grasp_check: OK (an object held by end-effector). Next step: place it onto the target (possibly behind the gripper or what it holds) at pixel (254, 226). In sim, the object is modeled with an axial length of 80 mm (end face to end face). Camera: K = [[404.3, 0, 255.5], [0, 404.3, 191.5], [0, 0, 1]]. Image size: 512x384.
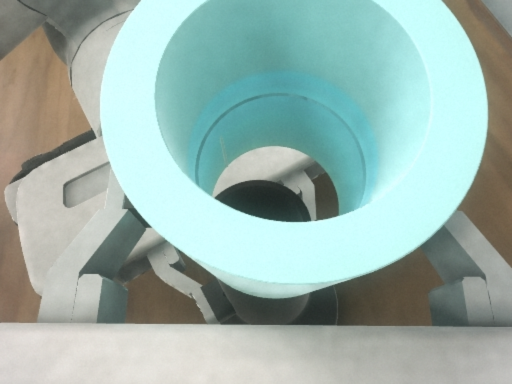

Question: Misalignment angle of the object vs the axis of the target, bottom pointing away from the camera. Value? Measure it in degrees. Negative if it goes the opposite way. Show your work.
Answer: Bottom at (274, 205)
50 mm back along its center line: (282, 153)
If it were straight, that would be at (264, 106)
The difference has a component of 44.3 px towards the camera
At about 3.18 px/mm, that's 44.3 / 3.18 = 13.9 mm
Its top leans asin(13.9 / 50) = 16° that way, so its bottom points away from the camera
Answer: +16
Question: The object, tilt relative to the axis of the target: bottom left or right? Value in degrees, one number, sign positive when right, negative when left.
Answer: -3
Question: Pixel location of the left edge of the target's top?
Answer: (197, 235)
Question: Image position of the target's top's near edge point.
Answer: (262, 281)
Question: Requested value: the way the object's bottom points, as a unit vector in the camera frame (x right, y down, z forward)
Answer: [0.01, 0.28, 0.96]
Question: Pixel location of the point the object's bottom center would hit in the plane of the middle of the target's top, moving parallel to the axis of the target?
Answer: (276, 226)
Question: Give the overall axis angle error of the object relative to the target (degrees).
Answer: 16°
